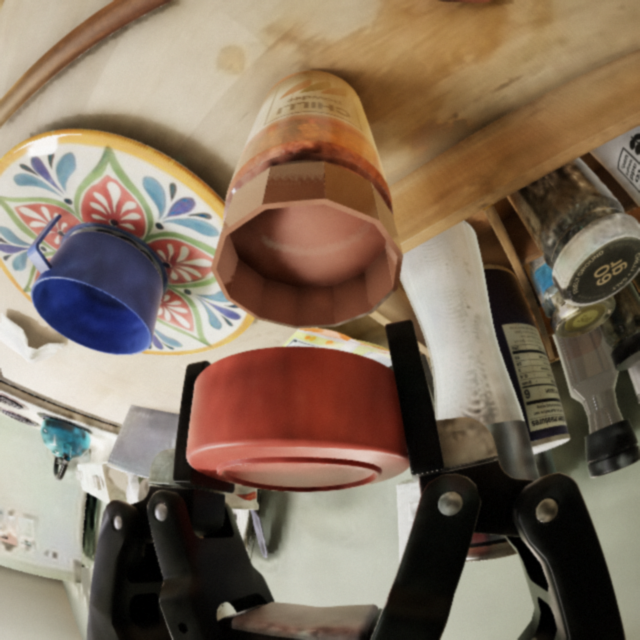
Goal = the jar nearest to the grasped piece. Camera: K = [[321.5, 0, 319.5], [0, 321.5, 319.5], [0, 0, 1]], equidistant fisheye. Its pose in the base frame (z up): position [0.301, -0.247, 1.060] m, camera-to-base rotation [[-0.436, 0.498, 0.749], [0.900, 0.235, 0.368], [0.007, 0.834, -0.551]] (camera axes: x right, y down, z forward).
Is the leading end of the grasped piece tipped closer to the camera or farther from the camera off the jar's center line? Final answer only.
farther
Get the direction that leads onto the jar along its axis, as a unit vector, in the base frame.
[0.00, 0.00, -1.00]
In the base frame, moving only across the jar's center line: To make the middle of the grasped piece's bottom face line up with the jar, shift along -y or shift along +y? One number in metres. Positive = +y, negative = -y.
-0.0066
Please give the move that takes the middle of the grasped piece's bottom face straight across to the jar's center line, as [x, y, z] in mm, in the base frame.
[-18.6, -6.6, 0.0]
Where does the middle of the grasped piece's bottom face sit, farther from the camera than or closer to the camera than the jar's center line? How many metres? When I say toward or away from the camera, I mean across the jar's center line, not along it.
farther, 0.0197 m
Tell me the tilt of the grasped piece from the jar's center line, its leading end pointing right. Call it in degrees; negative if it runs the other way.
0
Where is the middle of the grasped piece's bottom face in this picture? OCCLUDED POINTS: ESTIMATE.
x=299, y=404
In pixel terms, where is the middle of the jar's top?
x=306, y=277
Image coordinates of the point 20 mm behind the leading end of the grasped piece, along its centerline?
x=299, y=477
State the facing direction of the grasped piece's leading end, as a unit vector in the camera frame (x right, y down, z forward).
[-0.02, -0.78, 0.63]
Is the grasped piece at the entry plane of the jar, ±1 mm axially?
no
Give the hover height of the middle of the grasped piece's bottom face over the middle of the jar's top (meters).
0.0271 m
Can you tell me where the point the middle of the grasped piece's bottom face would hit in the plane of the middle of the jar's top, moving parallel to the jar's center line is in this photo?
x=301, y=319
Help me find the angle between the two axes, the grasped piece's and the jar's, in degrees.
5 degrees
